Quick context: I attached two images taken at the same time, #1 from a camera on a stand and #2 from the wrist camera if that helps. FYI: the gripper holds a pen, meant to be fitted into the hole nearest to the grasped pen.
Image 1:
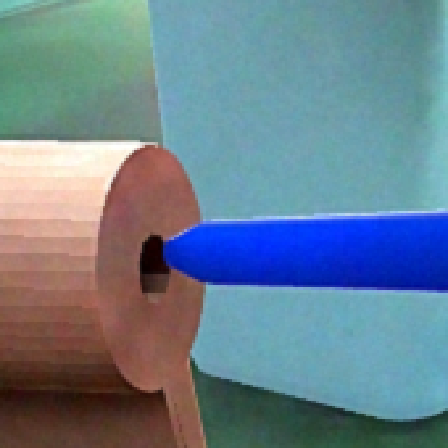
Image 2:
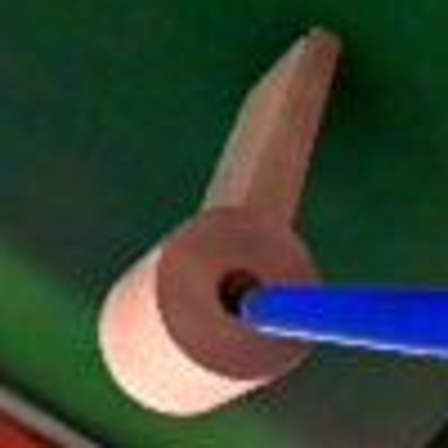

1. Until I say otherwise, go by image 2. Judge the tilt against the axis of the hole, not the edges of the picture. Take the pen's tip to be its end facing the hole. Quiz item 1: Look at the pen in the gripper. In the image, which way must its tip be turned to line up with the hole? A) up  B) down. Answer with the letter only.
B

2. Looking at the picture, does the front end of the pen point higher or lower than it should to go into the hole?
higher

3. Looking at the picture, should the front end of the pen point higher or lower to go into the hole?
lower

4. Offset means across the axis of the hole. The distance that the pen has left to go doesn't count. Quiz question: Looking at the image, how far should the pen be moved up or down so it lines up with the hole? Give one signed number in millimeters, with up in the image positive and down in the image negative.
+2.7 mm

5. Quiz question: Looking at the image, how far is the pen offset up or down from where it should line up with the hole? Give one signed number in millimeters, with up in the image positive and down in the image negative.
-2.7 mm

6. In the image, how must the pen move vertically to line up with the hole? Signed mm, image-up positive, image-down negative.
+2.7 mm

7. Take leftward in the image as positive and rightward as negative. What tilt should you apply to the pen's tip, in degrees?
-12°

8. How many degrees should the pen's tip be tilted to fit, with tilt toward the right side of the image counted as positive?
12°
